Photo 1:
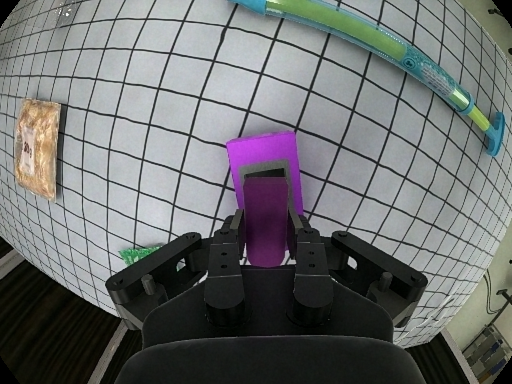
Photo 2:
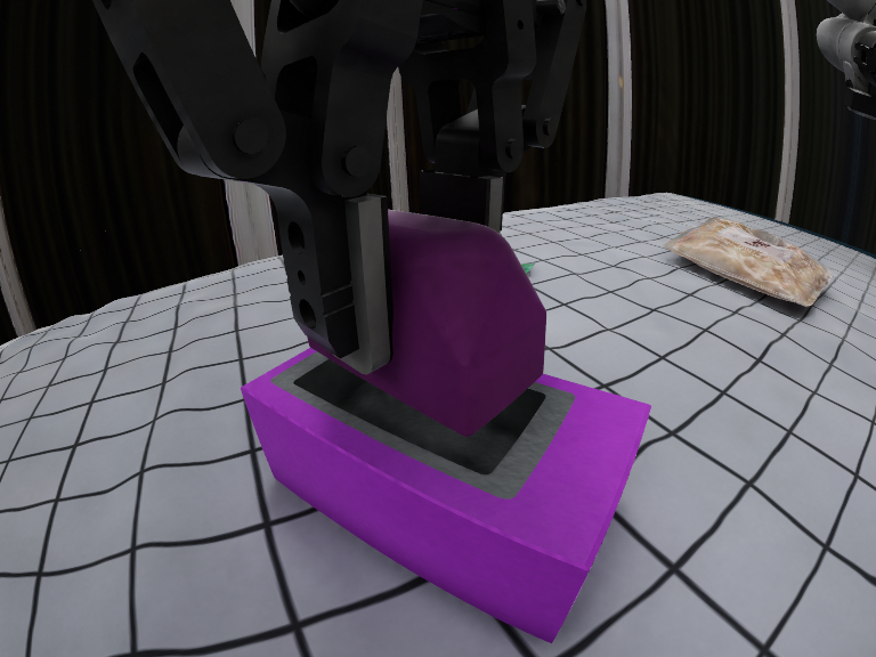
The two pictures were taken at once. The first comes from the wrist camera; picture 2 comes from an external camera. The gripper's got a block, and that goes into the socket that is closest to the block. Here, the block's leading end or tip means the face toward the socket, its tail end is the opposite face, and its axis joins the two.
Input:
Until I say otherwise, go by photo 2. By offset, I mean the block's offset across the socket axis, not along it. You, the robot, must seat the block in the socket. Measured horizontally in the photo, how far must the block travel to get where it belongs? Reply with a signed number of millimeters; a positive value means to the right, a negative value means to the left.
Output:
-1.6 mm
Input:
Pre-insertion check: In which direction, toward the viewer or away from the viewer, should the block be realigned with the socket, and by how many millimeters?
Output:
Toward the viewer, 4.2 mm
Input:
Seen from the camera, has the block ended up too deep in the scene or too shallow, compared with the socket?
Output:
Too deep
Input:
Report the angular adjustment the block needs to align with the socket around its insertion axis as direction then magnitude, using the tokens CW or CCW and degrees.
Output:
CCW 8
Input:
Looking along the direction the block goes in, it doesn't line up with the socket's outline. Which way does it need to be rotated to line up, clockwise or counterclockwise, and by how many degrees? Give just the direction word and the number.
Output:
counterclockwise 8
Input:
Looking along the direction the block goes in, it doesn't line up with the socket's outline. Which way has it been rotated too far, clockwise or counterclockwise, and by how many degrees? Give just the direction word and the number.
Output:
clockwise 8
